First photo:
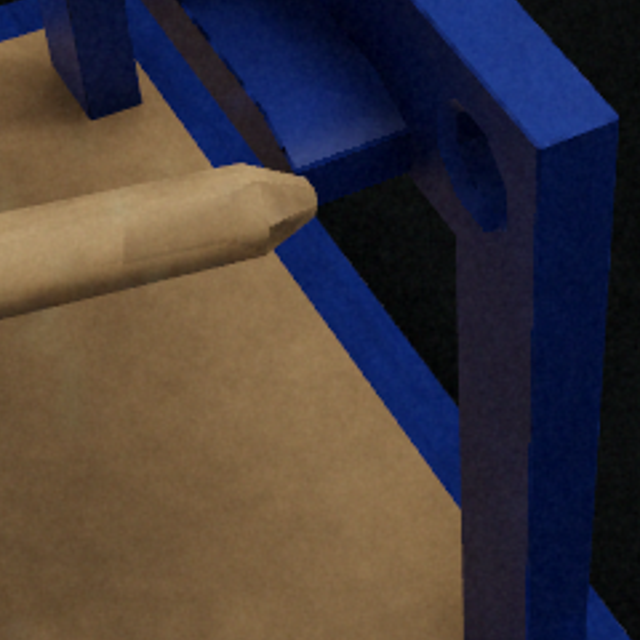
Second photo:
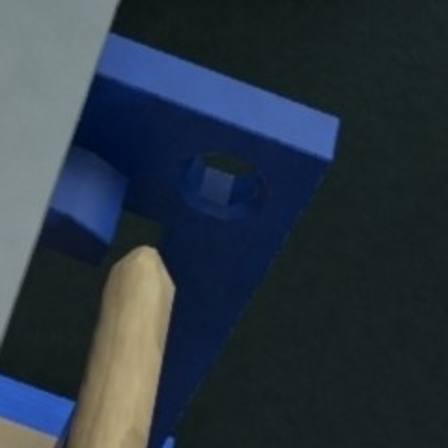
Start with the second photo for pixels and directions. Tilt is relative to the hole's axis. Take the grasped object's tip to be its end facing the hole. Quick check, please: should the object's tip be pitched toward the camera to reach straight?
Yes
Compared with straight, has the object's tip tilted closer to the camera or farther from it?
Farther from the camera.
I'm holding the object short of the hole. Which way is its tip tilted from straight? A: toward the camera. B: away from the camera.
B
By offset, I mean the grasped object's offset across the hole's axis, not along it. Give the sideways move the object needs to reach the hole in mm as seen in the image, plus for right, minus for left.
+7 mm
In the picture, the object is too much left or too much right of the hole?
Too much left
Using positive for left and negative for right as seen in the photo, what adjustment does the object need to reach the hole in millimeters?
-7 mm
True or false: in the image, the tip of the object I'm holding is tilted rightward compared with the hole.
False
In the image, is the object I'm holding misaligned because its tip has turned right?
No
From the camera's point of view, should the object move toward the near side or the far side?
Toward the near side.
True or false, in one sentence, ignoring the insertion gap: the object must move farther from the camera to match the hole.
False, it must not move farther from the camera.
